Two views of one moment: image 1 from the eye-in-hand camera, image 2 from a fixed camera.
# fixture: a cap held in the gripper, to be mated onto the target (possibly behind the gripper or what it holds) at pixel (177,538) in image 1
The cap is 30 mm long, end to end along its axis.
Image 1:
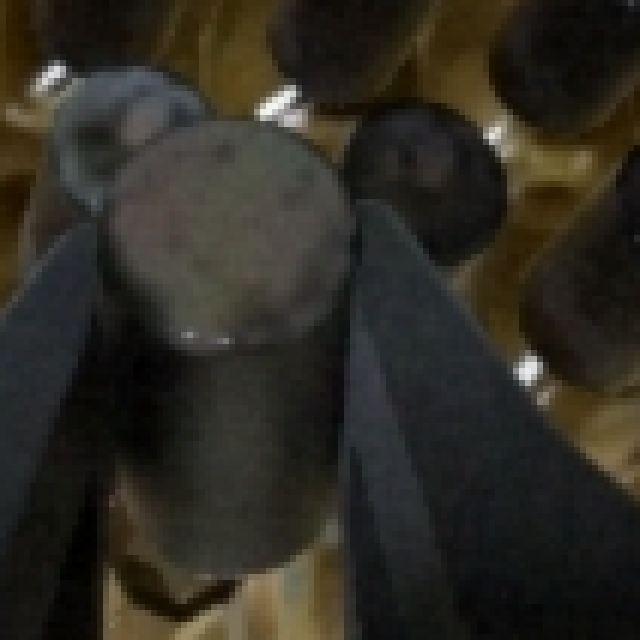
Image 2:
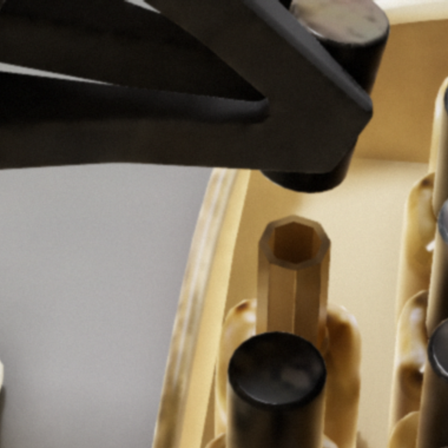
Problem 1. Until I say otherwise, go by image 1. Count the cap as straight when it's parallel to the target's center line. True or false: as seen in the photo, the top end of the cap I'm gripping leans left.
True
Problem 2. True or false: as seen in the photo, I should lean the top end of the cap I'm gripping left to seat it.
False
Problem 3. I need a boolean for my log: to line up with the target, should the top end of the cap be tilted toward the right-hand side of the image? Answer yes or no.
yes
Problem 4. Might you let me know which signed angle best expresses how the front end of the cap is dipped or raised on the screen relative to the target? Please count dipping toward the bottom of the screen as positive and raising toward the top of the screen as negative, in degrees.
+10°
